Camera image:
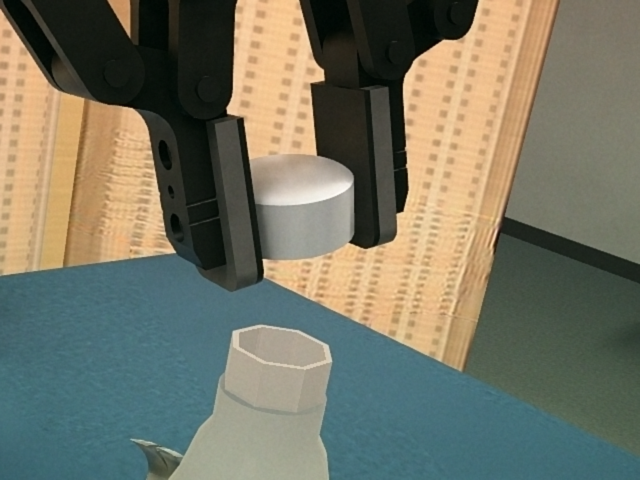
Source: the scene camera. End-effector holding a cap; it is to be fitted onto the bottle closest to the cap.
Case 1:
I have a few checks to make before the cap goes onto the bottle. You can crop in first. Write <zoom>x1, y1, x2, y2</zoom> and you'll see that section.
<zoom>100, 120, 380, 400</zoom>
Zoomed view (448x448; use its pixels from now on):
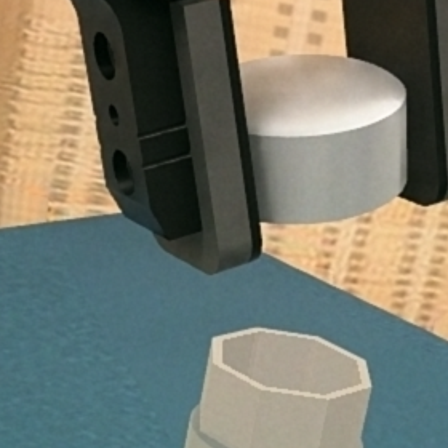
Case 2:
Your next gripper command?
Tilt the cap's rear end 12° right and 10° farther from the camera, pivoting on its leading end. Move the cap 3.6 mm right and 4.9 mm closer to the camera. Then guide it straight on.
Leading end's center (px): [302, 178]
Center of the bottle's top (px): [291, 361]
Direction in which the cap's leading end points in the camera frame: [0.02, 0.91, 0.42]
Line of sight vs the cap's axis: 66°
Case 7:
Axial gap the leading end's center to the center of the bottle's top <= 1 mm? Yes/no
No
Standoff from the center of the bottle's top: 26.4 mm
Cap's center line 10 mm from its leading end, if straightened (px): [315, 112]
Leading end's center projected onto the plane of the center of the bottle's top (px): [269, 345]
